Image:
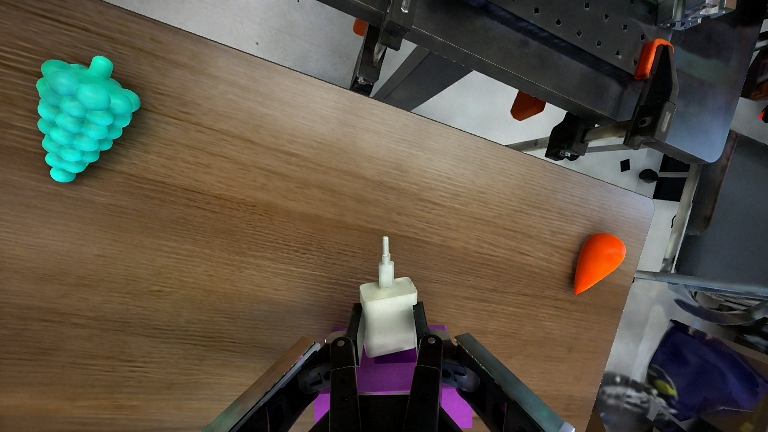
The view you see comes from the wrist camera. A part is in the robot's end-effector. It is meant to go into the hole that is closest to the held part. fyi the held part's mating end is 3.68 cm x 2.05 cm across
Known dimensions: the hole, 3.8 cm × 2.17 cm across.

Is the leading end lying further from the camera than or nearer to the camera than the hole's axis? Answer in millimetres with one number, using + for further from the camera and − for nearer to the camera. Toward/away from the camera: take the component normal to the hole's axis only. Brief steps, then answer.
Leading end at (389, 351), hole at (398, 353)
Gap along the axis ≈ 2.7 mm
Pushed straight in, it lands at (389, 355)
Its miss has a component of 1.4 px nearer to the camera
Scale that way ≈ 0.82 px/mm
Offset = 1.4 / 0.82 = 1.7 mm
So: -1.7

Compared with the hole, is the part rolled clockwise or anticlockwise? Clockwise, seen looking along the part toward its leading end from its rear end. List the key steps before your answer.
Across its leading end, its midline runs from (380, 353) to (398, 349)
Matched to the hole, that would run from (379, 352) to (398, 351)
So it's rolled about 12° anticlockwise
So: anticlockwise

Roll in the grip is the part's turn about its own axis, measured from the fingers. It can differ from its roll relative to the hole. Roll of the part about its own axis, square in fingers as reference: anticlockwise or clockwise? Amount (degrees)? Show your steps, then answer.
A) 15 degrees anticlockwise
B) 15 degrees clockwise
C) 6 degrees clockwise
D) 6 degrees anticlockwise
Across its leading end, its midline runs from (380, 353) to (398, 349)
Square in the fingers, that would run from (379, 351) to (398, 351)
So it's rolled about 15° anticlockwise
So: A

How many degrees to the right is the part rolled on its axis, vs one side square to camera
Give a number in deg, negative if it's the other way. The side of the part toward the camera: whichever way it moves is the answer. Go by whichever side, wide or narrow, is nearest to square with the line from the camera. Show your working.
Across its leading end, its midline runs from (380, 353) to (398, 349)
Square to the camera, that would run from (379, 352) to (398, 351)
So it's rolled about 14° to the right
So: 14

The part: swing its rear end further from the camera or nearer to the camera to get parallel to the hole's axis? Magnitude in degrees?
further, 13 degrees

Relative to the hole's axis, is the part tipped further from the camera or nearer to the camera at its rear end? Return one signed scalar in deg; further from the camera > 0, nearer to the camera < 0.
-13

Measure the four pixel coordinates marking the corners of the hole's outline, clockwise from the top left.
(373, 346), (421, 344), (425, 362), (373, 364)

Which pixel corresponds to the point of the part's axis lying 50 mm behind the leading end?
(387, 296)

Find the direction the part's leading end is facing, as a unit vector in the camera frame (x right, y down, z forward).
[0.02, 0.93, 0.36]

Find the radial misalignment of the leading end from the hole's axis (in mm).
7.1 mm
